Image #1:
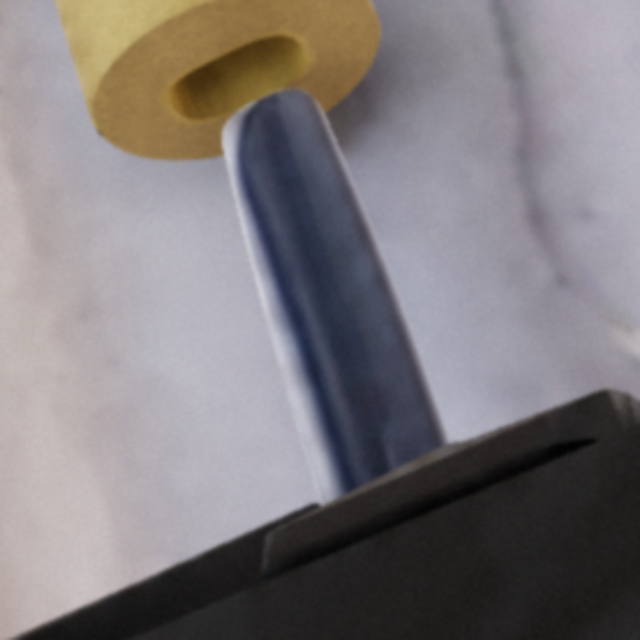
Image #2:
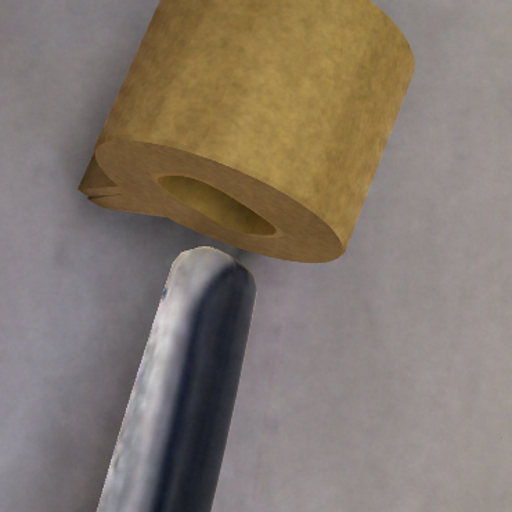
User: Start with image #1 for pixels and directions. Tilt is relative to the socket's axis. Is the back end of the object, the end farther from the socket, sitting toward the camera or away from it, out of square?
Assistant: Toward the camera
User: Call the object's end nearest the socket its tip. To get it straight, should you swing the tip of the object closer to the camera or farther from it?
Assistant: closer
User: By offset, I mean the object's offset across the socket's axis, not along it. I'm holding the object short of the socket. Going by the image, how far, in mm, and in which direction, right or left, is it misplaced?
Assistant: 2.0 mm, right
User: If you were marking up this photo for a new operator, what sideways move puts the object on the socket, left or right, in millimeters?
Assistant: Left, 2.0 mm
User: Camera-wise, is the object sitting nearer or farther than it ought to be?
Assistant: nearer
